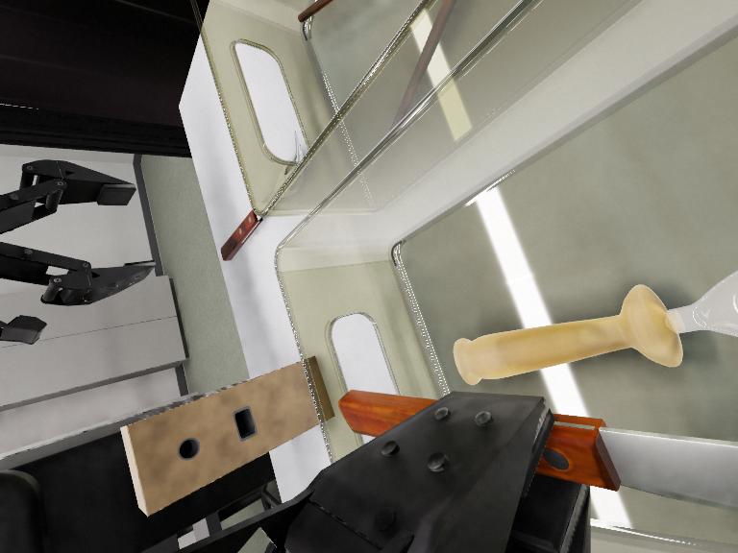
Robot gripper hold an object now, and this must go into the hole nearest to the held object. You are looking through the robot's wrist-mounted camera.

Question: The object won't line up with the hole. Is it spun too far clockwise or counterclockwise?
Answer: It's spun 16.2° too far counterclockwise.

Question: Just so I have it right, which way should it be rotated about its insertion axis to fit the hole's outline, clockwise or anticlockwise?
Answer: Clockwise

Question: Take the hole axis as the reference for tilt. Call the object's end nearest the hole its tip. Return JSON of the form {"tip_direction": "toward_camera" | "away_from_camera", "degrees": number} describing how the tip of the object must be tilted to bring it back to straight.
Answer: {"tip_direction": "toward_camera", "degrees": 1.7}

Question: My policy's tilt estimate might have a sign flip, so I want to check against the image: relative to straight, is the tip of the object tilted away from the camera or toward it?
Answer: The tip is tilted away from the camera.

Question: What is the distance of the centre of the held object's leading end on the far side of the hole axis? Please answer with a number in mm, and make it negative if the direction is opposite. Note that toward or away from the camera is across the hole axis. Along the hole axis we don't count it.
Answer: 2.1

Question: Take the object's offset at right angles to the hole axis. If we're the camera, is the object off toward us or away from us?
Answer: away from us

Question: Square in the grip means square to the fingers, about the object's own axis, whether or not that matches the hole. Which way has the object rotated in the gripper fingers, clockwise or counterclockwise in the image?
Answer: Clockwise

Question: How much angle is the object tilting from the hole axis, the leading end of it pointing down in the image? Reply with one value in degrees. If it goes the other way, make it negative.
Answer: -8.6
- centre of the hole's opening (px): [245, 423]
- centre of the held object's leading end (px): [351, 410]
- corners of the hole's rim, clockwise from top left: [234, 414], [249, 407], [256, 432], [241, 439]
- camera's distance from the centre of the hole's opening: 27.0 cm
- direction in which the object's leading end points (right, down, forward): [-0.59, 0.21, 0.78]
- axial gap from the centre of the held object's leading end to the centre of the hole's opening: 124.7 mm
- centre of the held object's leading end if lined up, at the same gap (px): [347, 410]
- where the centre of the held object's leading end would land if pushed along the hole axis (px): [248, 423]
